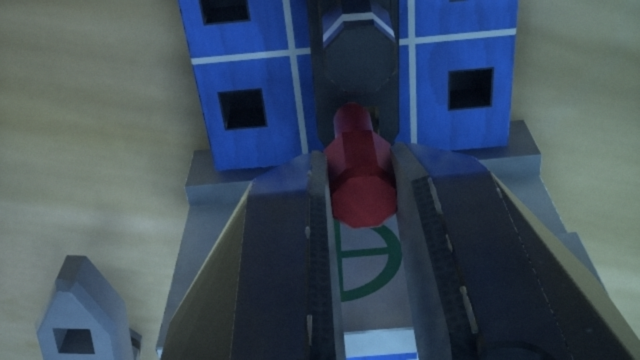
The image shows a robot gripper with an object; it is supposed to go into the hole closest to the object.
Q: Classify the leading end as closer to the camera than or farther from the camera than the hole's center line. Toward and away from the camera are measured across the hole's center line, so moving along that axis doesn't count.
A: Closer

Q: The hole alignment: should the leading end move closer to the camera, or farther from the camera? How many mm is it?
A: Farther, 3.7 mm

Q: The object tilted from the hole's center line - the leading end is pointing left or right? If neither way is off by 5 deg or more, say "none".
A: none

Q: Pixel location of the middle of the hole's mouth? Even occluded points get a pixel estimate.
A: (358, 125)

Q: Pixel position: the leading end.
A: (350, 112)

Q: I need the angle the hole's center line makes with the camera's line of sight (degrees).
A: 31 deg

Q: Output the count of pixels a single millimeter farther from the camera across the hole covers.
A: 4.8

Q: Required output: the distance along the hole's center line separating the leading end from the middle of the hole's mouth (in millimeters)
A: 1.2 mm

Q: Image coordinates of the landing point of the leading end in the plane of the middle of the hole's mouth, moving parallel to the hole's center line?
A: (350, 108)

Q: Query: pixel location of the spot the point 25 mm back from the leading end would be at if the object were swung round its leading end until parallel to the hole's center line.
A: (359, 195)
